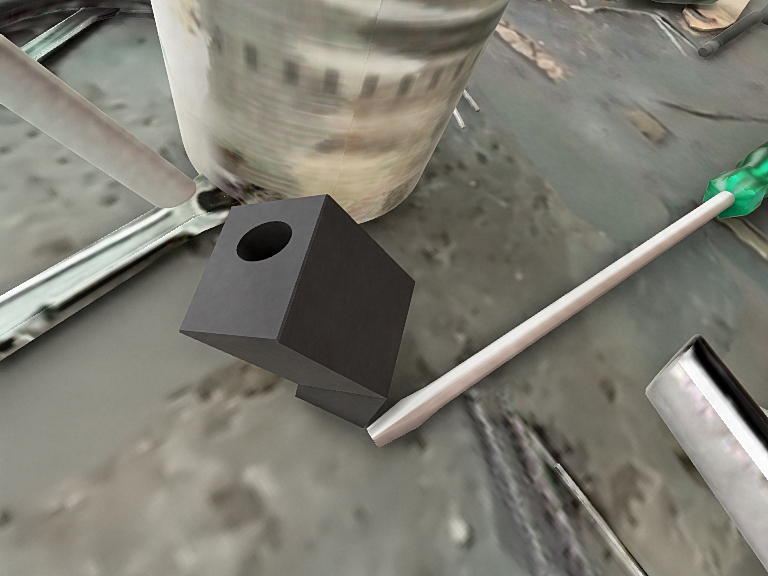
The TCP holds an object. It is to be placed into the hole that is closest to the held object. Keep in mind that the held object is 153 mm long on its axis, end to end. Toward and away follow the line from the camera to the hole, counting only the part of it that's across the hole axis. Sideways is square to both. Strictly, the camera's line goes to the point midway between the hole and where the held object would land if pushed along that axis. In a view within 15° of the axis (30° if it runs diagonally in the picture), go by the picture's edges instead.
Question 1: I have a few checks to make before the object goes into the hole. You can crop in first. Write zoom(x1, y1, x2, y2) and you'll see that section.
zoom(0, 0, 350, 350)
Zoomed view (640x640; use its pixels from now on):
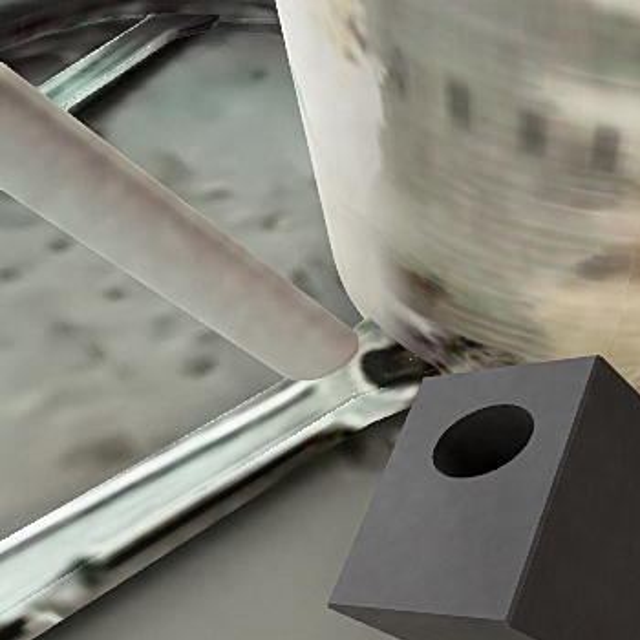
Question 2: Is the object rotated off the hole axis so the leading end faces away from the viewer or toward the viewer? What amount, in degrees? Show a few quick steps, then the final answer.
Leading end at (325, 359)
20 mm back along its center line: (144, 230)
If it were straight, that would be at (144, 232)
The difference has a component of 0.8 px away from the viewer
At about 3.15 px/mm, that's 0.8 / 3.15 = 0.3 mm
Its tail end leans asin(0.3 / 20) = 1° that way, so its leading end points toward the viewer
So: Toward, 1°
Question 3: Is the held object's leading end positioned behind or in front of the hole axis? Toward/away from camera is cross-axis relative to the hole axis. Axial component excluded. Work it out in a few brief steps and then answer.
Leading end at (325, 359), hole at (481, 440)
Gap along the axis ≈ 21.0 mm
Pushed straight in, it lands at (460, 454)
Its miss has a component of 8.6 px away from the viewer
Scale that way ≈ 4.59 px/mm
Offset = 8.6 / 4.59 = 1.9 mm
So: Behind
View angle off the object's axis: 66°
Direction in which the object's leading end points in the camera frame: [0.49, 0.44, 0.75]
